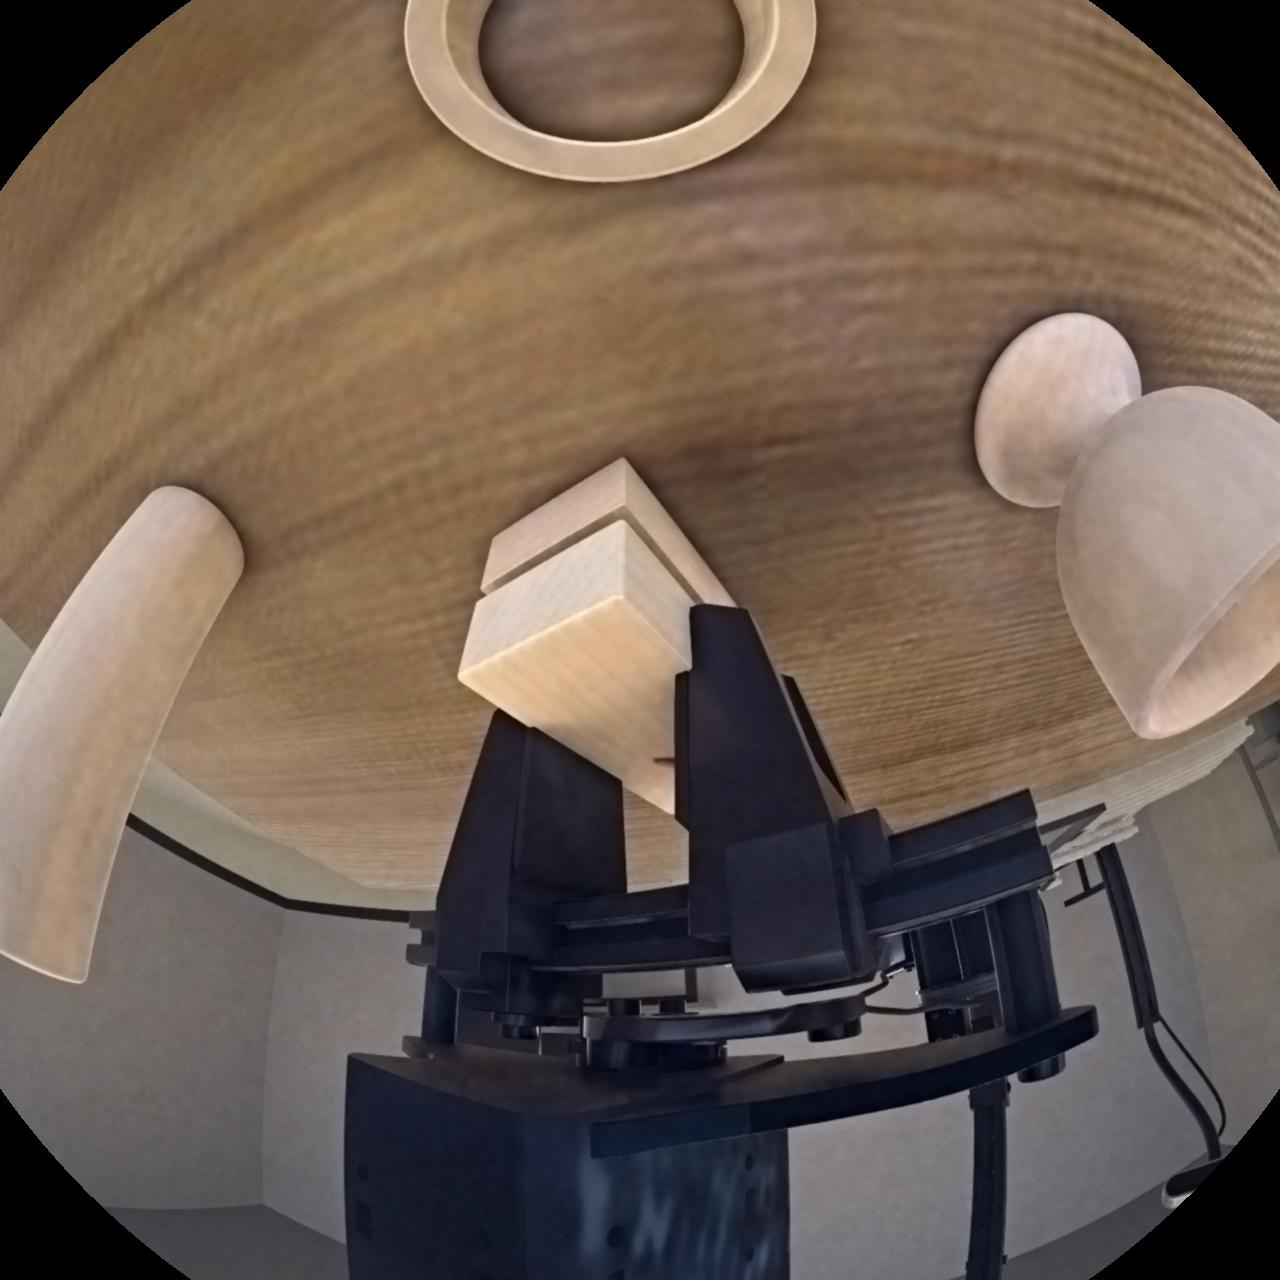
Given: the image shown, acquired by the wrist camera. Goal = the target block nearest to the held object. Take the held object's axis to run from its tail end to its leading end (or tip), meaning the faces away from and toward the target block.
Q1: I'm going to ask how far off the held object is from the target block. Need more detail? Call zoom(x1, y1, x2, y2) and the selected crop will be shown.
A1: zoom(420, 250, 1000, 830)
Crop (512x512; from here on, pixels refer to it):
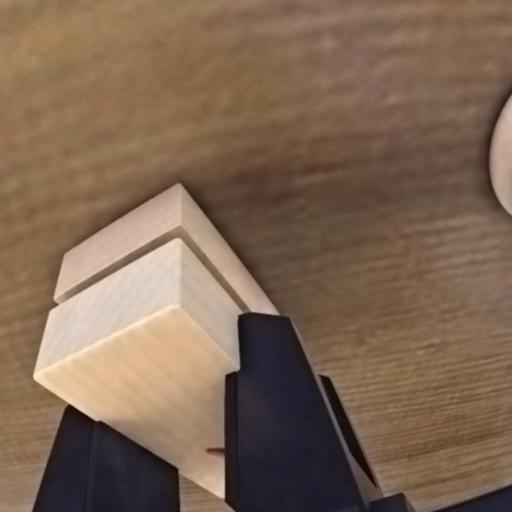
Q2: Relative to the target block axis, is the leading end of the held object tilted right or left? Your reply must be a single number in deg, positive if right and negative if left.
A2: 1
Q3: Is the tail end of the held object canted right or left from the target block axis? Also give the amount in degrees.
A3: Left, 1°
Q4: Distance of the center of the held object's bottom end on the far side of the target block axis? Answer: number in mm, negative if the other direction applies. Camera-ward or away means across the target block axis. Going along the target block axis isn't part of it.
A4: -2
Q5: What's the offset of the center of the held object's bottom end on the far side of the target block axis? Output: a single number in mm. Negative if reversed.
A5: -2
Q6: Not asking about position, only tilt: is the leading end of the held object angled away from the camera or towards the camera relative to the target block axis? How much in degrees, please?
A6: 0°
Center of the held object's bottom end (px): (204, 366)
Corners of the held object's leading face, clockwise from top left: (48, 309), (178, 233), (323, 408), (219, 444)
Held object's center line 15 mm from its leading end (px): (206, 430)
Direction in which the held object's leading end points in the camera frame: [-0.01, -0.76, 0.65]
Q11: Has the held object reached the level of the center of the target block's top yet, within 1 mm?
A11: No
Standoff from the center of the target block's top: 5 mm
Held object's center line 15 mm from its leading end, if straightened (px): (208, 430)
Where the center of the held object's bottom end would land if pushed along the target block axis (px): (203, 347)
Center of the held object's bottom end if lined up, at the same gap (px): (203, 372)
